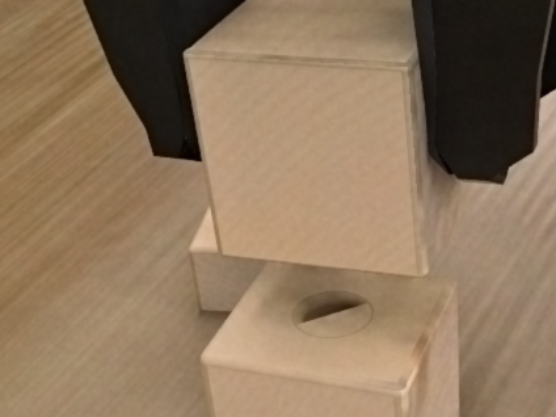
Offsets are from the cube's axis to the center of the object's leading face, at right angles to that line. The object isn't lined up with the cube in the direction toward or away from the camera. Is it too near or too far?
Too far

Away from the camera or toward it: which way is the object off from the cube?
away

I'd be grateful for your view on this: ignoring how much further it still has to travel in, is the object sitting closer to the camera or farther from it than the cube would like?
farther

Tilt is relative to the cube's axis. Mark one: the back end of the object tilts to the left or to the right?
left

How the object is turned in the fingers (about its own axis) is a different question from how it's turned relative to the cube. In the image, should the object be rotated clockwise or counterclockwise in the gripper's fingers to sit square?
counterclockwise

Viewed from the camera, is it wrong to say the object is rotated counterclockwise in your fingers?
Yes

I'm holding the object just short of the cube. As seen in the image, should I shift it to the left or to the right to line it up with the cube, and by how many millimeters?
To the left, 5 mm

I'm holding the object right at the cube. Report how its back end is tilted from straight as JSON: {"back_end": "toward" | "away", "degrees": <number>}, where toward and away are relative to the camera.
{"back_end": "away", "degrees": 3}

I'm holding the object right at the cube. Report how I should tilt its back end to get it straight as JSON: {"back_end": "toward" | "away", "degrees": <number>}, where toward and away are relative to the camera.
{"back_end": "toward", "degrees": 3}

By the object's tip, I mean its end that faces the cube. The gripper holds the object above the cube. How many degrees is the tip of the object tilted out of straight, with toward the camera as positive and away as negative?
+3°
